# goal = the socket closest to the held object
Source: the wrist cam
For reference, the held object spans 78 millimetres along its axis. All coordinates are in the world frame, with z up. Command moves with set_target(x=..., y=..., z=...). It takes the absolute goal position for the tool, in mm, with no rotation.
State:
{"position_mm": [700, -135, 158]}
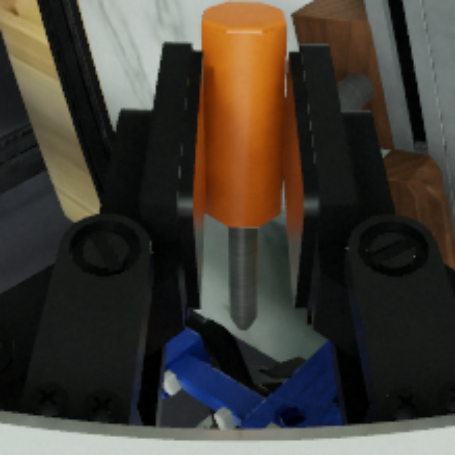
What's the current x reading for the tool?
700
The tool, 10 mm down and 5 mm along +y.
set_target(x=700, y=-130, z=148)
